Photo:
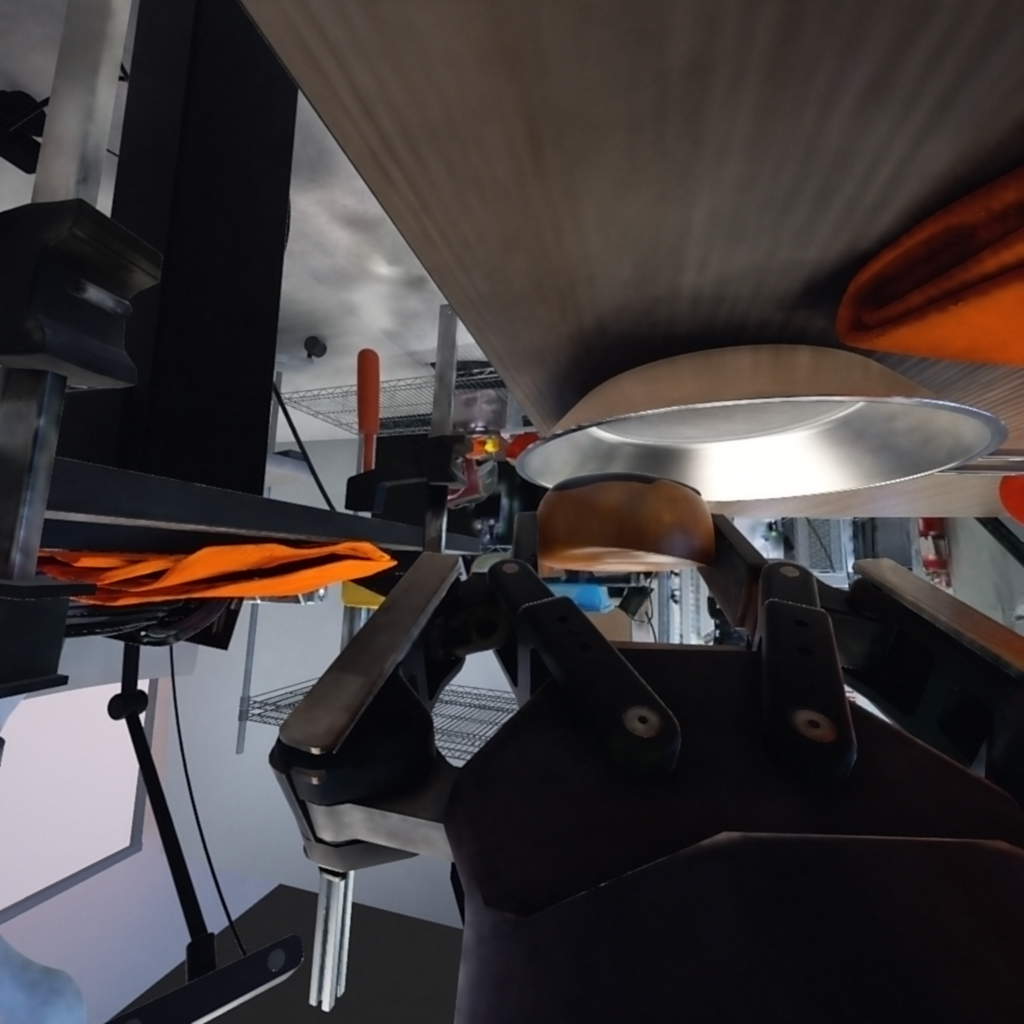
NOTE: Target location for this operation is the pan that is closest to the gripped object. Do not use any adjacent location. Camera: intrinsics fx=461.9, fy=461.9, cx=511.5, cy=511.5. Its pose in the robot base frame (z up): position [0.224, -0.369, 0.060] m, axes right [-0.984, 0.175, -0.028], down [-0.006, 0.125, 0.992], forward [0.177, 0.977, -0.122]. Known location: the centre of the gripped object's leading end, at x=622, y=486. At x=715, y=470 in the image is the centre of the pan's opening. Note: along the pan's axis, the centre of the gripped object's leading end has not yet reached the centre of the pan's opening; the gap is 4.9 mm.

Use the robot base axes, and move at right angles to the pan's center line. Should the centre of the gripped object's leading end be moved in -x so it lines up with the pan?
Yes
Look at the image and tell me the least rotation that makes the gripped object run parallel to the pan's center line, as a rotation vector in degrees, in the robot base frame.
[-4, -1, 0]
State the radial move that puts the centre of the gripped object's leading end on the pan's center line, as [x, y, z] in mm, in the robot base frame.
[-30.8, -2.2, 0.0]
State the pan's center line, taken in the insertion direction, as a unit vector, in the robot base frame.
[0.00, 0.00, -1.00]
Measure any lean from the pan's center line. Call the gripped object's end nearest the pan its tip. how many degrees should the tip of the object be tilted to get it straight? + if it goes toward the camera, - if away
+5°
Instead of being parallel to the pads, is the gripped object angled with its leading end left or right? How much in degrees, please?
Right, 2°
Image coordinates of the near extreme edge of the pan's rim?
x=744, y=405
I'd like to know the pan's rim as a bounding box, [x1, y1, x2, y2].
[524, 403, 988, 499]
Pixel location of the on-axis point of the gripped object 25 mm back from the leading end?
x=621, y=556
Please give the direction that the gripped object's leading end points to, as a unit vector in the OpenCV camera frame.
[0.06, -0.98, 0.19]
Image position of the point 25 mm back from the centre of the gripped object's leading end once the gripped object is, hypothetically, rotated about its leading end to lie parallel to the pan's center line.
x=622, y=557
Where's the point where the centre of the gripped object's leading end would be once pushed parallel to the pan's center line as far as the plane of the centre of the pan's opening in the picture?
x=622, y=473
